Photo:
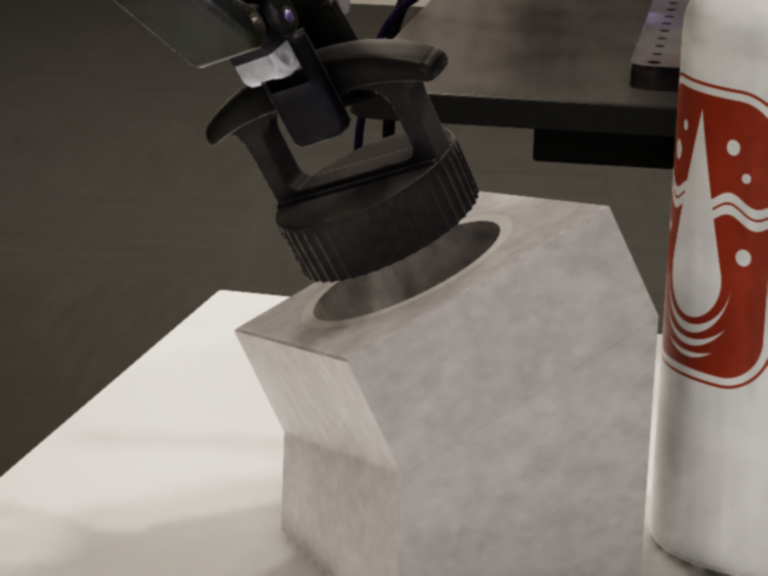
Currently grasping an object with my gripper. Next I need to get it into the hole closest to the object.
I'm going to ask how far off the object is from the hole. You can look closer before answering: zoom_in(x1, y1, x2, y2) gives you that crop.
zoom_in(270, 70, 590, 390)
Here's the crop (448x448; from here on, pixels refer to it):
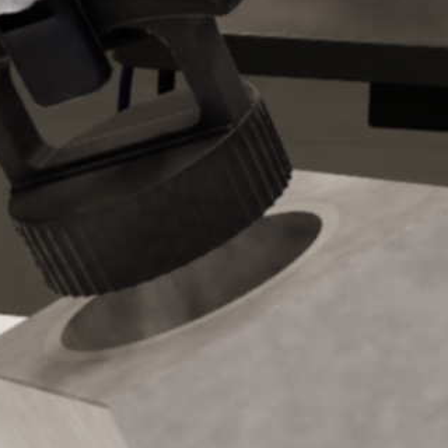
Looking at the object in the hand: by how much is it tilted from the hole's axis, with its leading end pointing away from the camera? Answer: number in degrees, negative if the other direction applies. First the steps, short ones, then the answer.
If it were straight, the object would be seen about 76° from end-on
It's seen about 72° from end-on
Its rear end leans 76 - 72 = 4° nearer to the camera, so its leading end points further from the camera
Answer: 4
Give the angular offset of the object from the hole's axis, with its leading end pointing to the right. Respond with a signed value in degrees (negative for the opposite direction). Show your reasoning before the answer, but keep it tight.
Leading end at (169, 225)
30 mm back along its center line: (117, 122)
If it were straight, that would be at (118, 119)
The difference has a component of 2.6 px to the left
At about 4.05 px/mm, that's 2.6 / 4.05 = 0.6 mm
Its rear end leans asin(0.6 / 30) = 1° that way, so its leading end points to the right
Answer: 1
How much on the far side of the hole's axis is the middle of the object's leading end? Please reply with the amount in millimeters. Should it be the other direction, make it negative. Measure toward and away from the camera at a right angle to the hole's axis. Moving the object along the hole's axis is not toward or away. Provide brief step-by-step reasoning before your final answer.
Leading end at (169, 225), hole at (190, 280)
Gap along the axis ≈ 15.3 mm
Pushed straight in, it lands at (194, 279)
Its miss has a component of 0.6 px nearer to the camera
Scale that way ≈ 1.02 px/mm
Offset = 0.6 / 1.02 = 0.6 mm
Answer: -0.6
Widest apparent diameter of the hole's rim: 286 px
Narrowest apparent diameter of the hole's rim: 73 px
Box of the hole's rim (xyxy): [60, 211, 322, 351]
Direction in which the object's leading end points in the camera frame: [0.43, 0.84, 0.33]
